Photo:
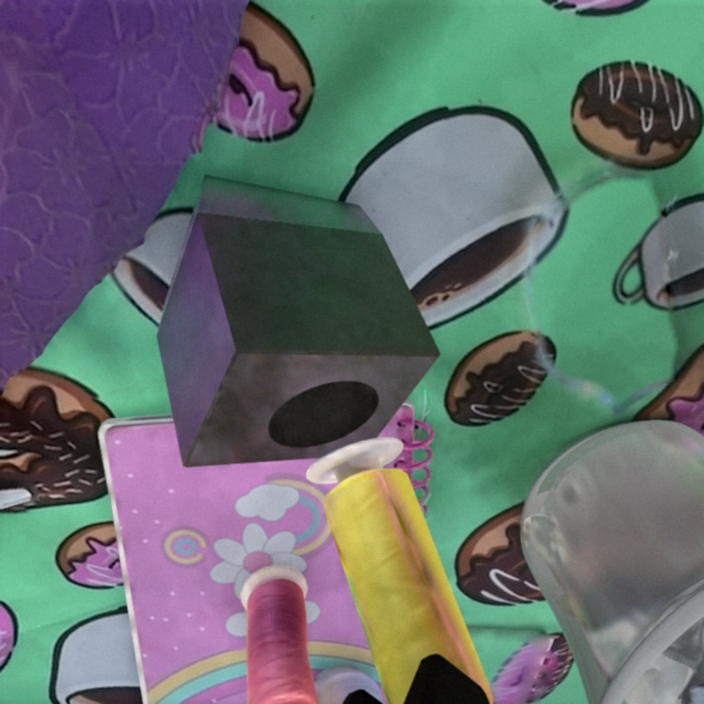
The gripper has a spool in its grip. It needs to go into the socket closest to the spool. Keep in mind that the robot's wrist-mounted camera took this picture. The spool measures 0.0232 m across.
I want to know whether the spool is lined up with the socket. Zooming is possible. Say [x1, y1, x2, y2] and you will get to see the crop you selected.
[230, 270, 610, 650]
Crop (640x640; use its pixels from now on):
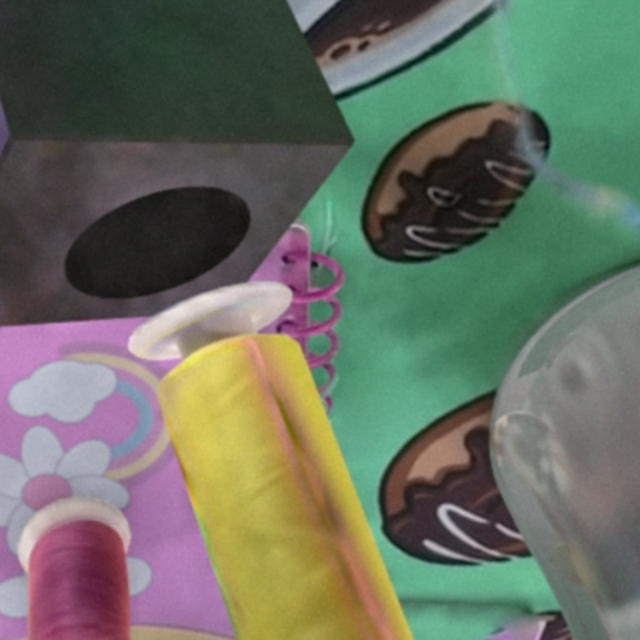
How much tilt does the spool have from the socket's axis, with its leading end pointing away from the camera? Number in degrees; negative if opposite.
-8
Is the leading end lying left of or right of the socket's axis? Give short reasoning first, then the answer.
Leading end at (209, 316), socket at (158, 245)
Gap along the axis ≈ 12.7 mm
Pushed straight in, it lands at (180, 238)
Its miss has a component of 23.1 px right
Scale that way ≈ 7.21 px/mm
Offset = 23.1 / 7.21 = 3.2 mm
Final answer: right
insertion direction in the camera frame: [-0.31, -0.78, 0.55]
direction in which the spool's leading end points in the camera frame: [-0.32, -0.84, 0.43]
